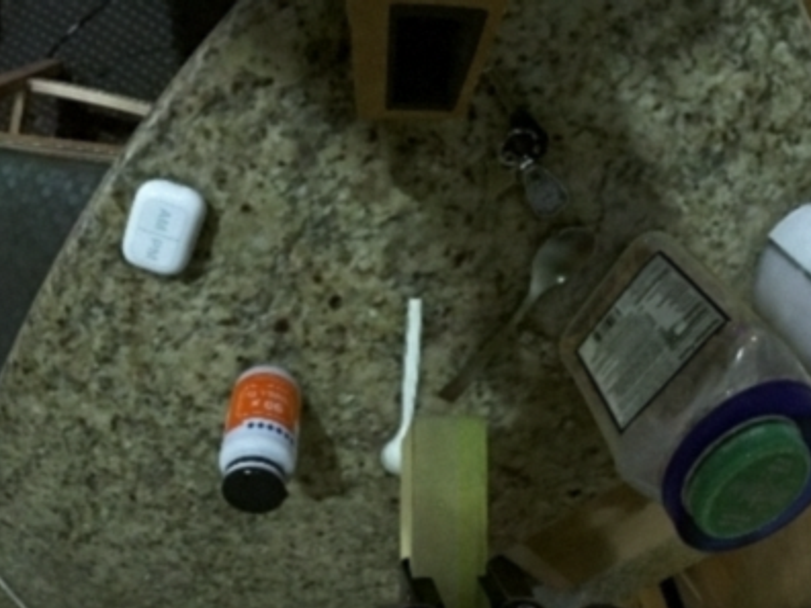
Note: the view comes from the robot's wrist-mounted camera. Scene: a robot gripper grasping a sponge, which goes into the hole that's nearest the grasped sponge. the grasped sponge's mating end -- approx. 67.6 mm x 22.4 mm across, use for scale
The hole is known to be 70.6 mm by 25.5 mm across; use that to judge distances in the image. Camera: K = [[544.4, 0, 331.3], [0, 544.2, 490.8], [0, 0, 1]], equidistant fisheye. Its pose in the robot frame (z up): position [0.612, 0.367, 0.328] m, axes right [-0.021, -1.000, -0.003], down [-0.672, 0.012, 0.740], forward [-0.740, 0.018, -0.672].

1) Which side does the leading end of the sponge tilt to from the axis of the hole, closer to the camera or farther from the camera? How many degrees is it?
farther, 16 degrees
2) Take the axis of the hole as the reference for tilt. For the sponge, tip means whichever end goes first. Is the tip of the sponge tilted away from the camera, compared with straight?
Yes
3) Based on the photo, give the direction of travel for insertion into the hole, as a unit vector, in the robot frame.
[0.84, 0.00, -0.54]
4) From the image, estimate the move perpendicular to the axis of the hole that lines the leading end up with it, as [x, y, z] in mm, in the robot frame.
[-5.1, -2.1, -7.8]
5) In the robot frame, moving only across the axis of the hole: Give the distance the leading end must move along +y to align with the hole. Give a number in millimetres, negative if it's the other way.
-2.1
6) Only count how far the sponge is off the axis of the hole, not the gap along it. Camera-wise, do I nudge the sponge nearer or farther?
farther
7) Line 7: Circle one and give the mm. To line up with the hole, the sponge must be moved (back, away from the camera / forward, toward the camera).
Back, away from the camera, 9.6 mm
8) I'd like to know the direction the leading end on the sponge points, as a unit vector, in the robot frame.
[0.66, 0.00, -0.75]
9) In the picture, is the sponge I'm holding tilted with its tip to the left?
Yes
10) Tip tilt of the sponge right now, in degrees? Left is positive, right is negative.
+3°
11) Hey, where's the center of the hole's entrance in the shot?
[428, 66]
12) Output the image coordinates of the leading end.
[436, 428]
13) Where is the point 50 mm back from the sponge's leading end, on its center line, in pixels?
[438, 574]
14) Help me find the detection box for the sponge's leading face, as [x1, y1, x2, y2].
[400, 413, 487, 439]
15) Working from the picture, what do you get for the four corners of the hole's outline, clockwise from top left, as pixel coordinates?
[397, 16], [478, 20], [450, 104], [391, 103]
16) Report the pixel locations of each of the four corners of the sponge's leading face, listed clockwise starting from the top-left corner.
[411, 413], [487, 413], [454, 439], [400, 439]
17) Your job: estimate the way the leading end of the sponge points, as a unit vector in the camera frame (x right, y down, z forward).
[-0.01, -1.00, 0.02]
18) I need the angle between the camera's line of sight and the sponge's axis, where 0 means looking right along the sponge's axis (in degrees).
83 degrees
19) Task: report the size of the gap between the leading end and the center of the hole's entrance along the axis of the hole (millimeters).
138.1 mm
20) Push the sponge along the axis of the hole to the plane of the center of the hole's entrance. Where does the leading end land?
[426, 54]
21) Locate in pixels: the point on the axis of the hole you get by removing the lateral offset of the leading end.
[438, 424]
